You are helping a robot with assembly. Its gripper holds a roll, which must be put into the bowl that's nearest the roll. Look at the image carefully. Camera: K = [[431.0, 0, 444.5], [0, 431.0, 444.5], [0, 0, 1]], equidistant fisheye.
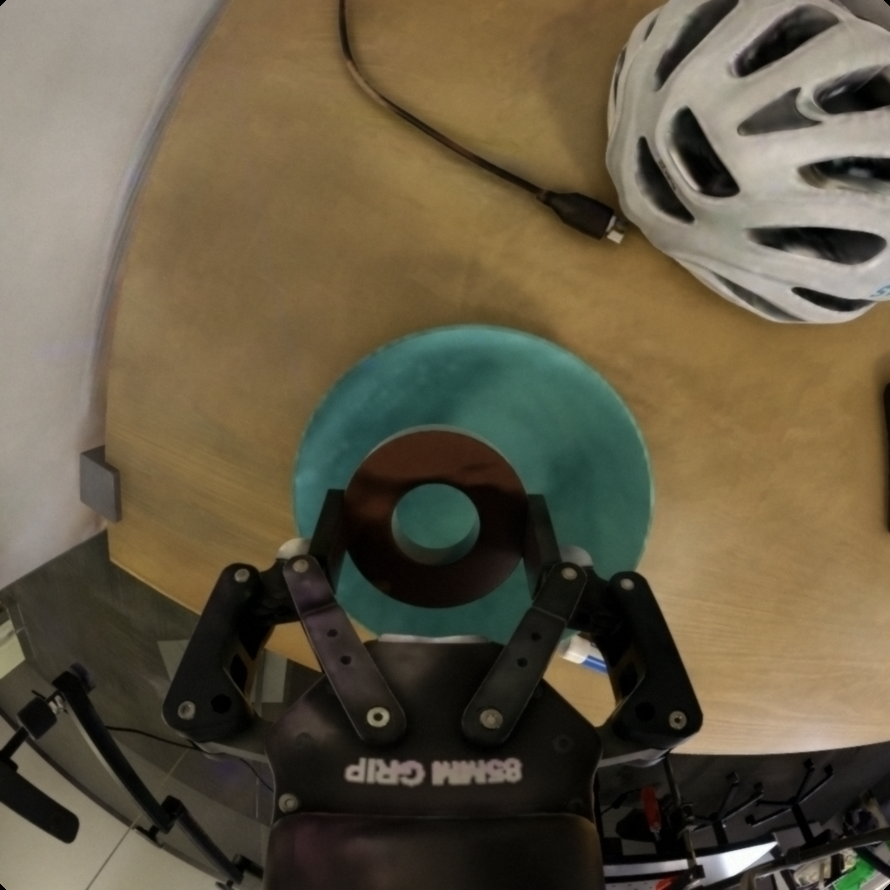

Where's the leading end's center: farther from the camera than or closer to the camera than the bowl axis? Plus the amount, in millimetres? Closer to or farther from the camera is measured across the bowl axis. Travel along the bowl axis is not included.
Closer, 4 mm
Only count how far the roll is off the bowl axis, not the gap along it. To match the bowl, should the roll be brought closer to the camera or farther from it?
Farther
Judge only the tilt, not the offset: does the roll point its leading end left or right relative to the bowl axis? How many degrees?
Left, 6°
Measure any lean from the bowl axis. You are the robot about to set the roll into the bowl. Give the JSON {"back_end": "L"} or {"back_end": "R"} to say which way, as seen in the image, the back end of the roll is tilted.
{"back_end": "R"}
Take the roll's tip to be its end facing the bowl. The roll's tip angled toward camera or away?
away
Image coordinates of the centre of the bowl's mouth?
(467,520)
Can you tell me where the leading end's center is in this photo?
(436,511)
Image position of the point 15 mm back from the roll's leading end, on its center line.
(435,523)
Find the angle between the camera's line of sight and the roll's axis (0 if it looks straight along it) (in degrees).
19°
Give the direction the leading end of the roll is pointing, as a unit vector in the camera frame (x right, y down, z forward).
[-0.01, -0.18, 0.98]
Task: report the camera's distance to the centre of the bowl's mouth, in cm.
19.3 cm
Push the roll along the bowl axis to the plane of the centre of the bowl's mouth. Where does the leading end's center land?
(438,504)
